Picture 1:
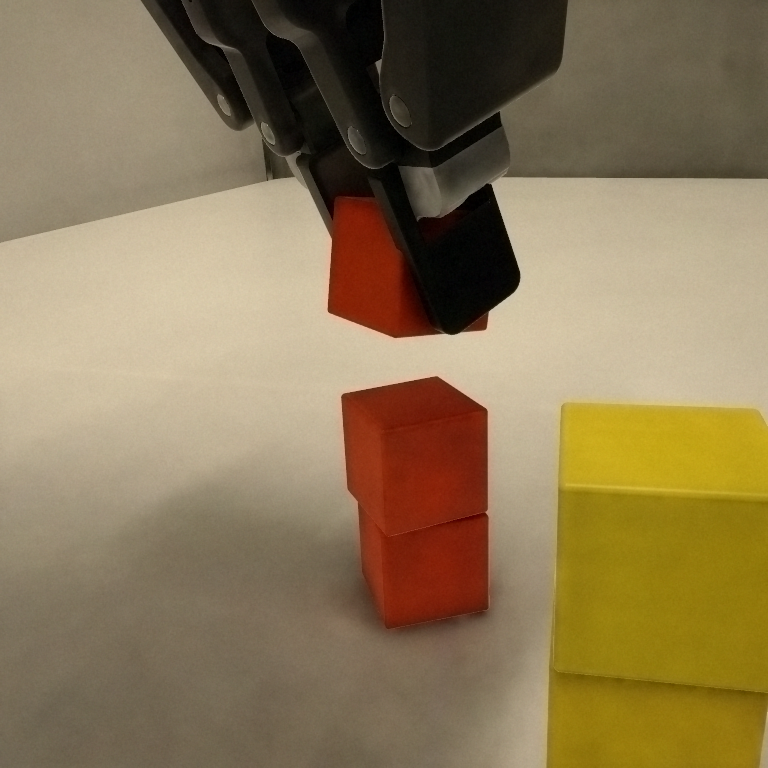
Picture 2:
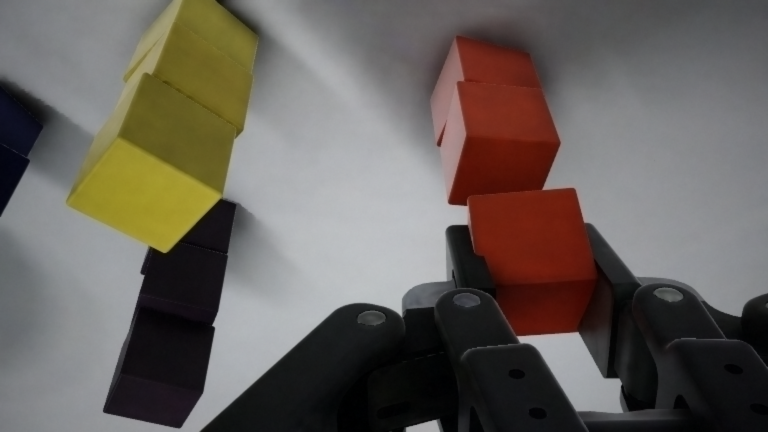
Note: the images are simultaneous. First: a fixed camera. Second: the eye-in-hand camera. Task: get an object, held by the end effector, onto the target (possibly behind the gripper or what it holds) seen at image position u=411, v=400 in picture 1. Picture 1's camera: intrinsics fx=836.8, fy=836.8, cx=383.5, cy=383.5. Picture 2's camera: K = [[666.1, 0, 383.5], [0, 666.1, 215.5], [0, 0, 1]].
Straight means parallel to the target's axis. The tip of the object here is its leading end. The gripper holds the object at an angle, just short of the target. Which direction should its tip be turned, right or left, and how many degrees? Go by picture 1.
Right, 7.3 degrees

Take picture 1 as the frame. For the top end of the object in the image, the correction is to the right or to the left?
left

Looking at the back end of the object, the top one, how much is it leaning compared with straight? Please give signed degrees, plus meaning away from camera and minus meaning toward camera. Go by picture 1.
+4.1°

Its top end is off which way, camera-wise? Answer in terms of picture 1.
Away from the camera.

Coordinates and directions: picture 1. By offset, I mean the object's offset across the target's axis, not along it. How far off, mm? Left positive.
0.7 mm

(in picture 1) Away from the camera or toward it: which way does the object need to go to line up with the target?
toward

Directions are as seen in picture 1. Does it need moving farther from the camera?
No.

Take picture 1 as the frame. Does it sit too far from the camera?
Yes.
